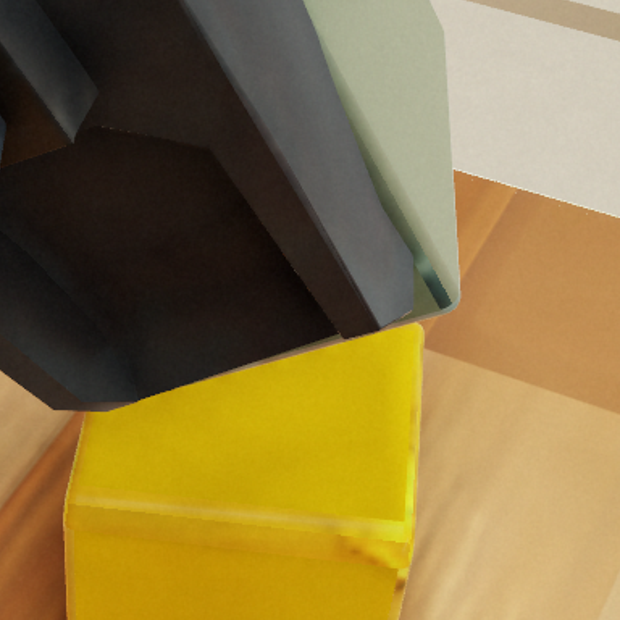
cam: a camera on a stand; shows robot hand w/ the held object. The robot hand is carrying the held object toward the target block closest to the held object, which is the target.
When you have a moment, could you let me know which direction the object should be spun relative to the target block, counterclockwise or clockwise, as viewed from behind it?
Clockwise

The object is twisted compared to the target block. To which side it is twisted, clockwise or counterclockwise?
Counterclockwise

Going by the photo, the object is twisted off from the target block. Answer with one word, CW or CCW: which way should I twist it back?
CW

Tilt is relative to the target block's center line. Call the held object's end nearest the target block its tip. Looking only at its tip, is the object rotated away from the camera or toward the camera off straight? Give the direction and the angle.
Away from the camera, 8.3°

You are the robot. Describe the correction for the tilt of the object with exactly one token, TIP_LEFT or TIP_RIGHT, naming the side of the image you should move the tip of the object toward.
TIP_LEFT
